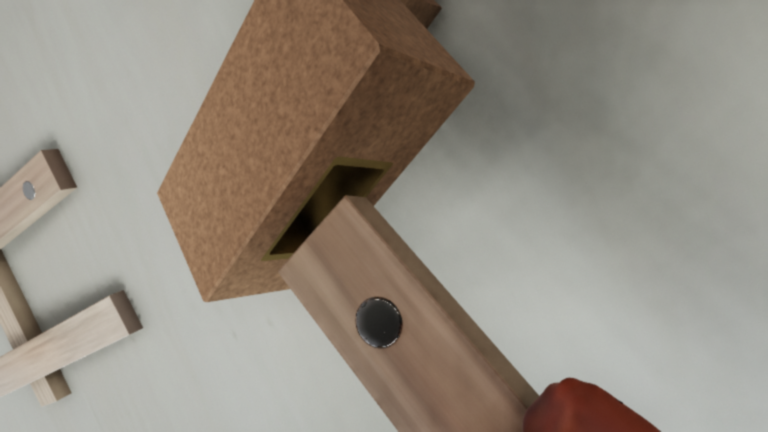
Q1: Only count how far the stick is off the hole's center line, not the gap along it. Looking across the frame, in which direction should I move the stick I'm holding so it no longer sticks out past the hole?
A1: To the right.
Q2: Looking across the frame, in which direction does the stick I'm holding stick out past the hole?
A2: To the left.
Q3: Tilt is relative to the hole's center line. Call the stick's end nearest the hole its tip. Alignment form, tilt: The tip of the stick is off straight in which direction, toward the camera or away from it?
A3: The tip is off straight by 7° toward the camera.
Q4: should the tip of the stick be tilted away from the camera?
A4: yes
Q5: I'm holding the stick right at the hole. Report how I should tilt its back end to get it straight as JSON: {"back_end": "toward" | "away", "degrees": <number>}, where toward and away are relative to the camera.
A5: {"back_end": "toward", "degrees": 7}
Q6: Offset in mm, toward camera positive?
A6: 2 mm
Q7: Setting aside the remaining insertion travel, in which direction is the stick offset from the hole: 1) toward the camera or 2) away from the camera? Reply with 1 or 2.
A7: 1
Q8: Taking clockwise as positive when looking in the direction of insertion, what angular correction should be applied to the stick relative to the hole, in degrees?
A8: -13°
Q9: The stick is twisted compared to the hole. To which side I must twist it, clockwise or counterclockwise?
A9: Counterclockwise
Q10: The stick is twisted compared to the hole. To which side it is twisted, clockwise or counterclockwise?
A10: Clockwise
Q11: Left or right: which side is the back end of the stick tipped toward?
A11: Right
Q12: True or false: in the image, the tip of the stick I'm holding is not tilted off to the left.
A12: False
